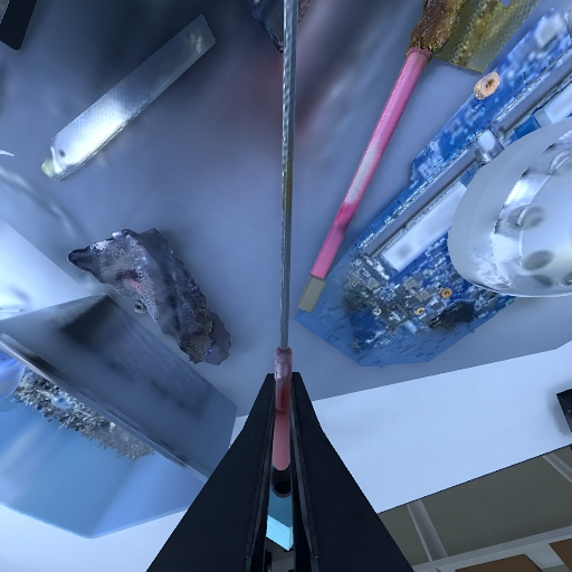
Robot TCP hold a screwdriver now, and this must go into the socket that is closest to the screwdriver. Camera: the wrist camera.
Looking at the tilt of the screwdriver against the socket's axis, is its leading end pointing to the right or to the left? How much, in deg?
0 deg
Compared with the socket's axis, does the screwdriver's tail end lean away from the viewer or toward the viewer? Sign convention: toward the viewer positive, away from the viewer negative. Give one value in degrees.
-1
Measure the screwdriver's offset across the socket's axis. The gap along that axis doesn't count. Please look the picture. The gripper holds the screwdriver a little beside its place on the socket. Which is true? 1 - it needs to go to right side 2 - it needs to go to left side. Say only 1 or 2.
1
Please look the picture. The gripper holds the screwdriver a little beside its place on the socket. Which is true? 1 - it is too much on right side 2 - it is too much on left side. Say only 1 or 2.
2
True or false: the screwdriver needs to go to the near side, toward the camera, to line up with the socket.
False
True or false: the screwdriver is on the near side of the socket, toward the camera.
True
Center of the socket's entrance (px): (283,477)
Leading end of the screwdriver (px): (281,460)
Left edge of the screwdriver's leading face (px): (272,459)
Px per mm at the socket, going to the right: 1.5
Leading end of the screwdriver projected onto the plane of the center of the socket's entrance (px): (280,481)
